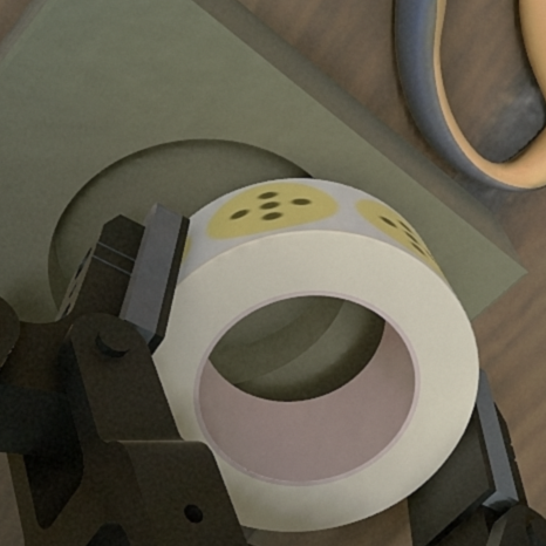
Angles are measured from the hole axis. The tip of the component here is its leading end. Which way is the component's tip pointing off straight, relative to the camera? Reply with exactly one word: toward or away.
away

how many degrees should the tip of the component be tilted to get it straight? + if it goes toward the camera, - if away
+11°

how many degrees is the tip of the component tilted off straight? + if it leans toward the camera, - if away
-11°

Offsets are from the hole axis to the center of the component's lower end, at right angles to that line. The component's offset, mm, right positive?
18 mm

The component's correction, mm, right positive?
-18 mm

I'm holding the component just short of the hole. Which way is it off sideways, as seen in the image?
Right.

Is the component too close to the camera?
No.

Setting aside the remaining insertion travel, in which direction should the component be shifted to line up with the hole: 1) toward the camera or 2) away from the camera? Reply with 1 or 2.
1

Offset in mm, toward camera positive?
-2 mm
